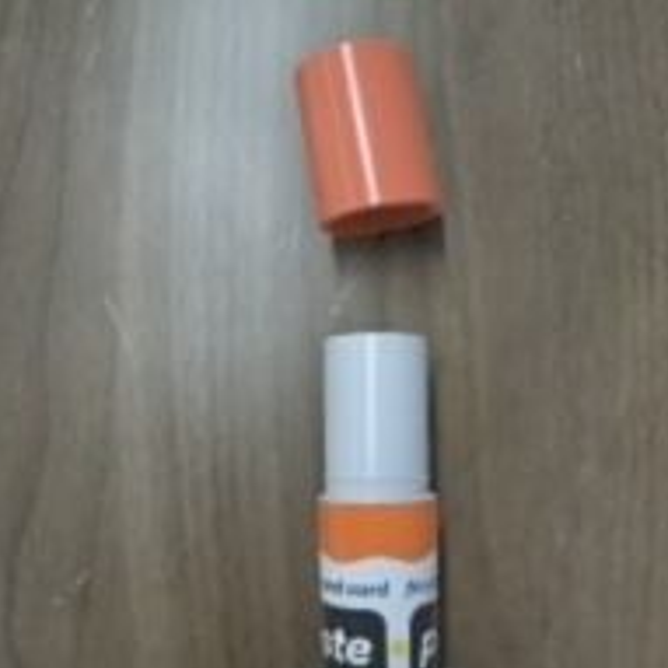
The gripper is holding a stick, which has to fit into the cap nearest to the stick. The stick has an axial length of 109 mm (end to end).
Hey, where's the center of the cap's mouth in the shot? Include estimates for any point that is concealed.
(380, 219)

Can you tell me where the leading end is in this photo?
(375, 339)

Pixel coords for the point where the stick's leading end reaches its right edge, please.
(426, 339)

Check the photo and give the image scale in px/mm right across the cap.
5.0

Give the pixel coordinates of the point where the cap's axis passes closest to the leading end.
(401, 335)

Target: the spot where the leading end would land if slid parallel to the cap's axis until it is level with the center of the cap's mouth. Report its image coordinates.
(354, 223)

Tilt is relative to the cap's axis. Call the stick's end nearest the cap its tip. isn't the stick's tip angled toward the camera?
no

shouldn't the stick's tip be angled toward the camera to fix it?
yes

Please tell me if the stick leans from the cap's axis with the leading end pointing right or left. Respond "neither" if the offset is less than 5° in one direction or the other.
Right

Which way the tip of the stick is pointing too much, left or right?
It points too much to the right.

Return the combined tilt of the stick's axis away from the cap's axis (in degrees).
10°
